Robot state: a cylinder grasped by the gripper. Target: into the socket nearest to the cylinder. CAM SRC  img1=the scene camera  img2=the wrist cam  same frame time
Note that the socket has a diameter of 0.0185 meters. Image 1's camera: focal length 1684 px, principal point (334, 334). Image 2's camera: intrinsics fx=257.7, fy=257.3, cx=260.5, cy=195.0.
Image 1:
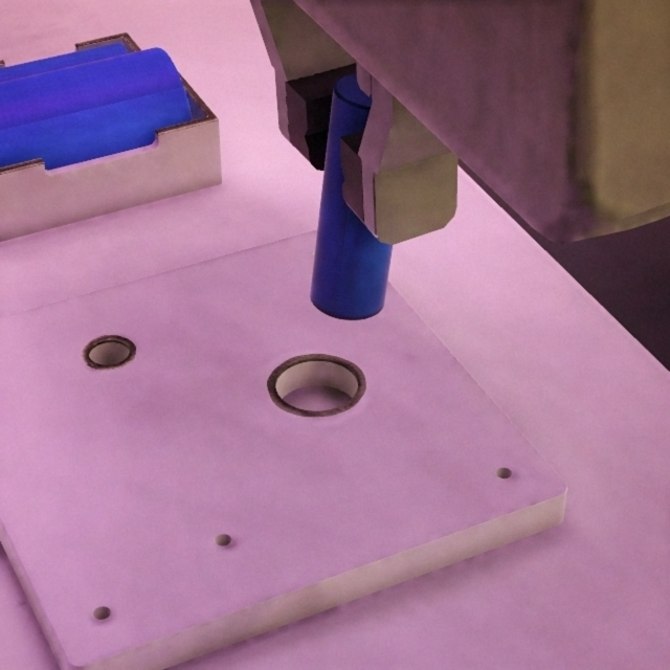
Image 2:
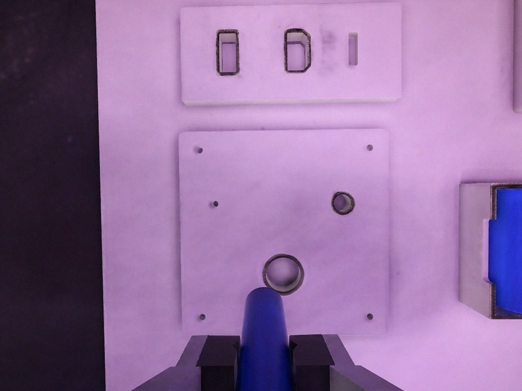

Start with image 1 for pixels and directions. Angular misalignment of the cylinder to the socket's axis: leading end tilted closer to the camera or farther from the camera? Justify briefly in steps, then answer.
If it were straight, the cylinder would be seen about 53° from end-on
It's seen about 57° from end-on
Its rear end leans 57 - 53 = 4° farther from the camera, so its leading end points closer to the camera
Answer: Closer

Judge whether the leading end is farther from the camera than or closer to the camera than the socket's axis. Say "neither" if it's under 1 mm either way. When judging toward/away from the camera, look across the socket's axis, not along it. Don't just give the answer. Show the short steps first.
Image 1: leading end at (347, 300), socket at (316, 384)
Image 2: leading end at (264, 304), socket at (283, 274)
Let g be the gap along the axis, d the offset away from image 1's camera, and s the offset to the right in image 1
s ≈ 6.7 mm
In image 1 it looks 17.6 mm out along the axis: 0.77 g + 0.64 d - 0.01 s = 17.6
In image 2 it looks -10.5 mm across the axis (right is positive): 0.8 d - 0.6 s = -10.5
Solving: g = 29.7 mm, d = -8.1 mm
Answer: Closer

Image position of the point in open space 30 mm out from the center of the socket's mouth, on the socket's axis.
(315, 276)

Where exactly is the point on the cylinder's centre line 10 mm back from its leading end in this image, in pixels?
(352, 260)

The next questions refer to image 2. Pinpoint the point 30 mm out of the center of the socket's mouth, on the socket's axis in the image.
(288, 298)

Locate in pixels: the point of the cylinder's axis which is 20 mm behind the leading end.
(264, 336)

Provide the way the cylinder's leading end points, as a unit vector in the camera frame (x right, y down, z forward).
[0.01, -0.15, 0.99]

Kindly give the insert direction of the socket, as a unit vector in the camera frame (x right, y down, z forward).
[0.02, -0.02, 1.00]

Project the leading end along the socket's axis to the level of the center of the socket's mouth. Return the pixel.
(264, 279)

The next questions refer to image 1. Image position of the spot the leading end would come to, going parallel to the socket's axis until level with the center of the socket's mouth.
(347, 407)

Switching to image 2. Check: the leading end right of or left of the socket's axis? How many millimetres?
10.4 mm left

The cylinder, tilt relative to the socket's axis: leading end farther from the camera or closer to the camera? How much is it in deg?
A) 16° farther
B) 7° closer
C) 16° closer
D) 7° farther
B

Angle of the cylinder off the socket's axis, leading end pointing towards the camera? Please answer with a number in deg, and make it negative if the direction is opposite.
7
